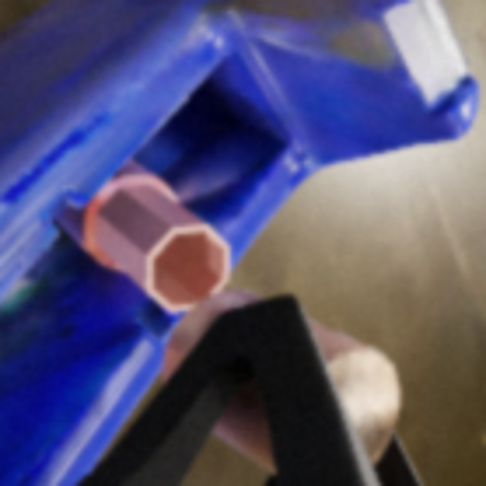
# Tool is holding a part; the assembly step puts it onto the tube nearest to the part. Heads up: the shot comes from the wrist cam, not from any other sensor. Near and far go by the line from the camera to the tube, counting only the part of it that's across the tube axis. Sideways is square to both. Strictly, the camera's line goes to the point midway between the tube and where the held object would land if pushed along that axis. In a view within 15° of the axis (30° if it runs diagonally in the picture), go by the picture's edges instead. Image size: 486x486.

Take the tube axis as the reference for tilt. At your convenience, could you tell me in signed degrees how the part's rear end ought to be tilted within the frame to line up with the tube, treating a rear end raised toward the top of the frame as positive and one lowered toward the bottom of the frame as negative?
-9.0°

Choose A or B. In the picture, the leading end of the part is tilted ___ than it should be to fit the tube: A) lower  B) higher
A

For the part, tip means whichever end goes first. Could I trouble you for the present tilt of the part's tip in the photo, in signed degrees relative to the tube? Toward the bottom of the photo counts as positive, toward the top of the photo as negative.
+9.0°

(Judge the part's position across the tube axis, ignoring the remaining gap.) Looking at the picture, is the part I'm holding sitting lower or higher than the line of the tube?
lower

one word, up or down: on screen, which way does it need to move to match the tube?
up

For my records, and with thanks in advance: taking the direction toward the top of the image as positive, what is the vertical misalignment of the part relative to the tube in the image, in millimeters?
-8.9 mm
